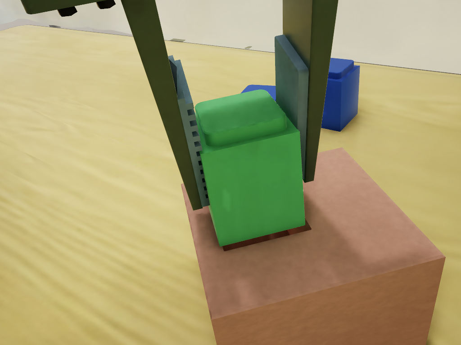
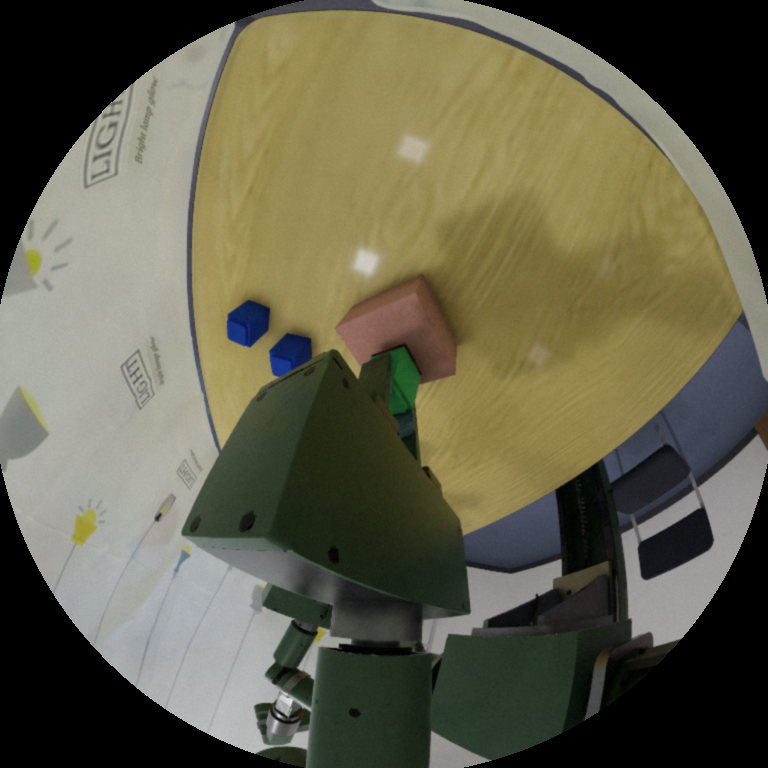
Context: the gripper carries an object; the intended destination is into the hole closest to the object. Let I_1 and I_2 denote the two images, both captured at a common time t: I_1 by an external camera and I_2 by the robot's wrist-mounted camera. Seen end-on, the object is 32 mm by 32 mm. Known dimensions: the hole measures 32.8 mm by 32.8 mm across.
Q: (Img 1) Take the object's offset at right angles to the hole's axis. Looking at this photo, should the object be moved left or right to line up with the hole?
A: It should be moved right.

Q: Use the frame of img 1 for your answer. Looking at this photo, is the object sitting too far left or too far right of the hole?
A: It's sitting too far left.
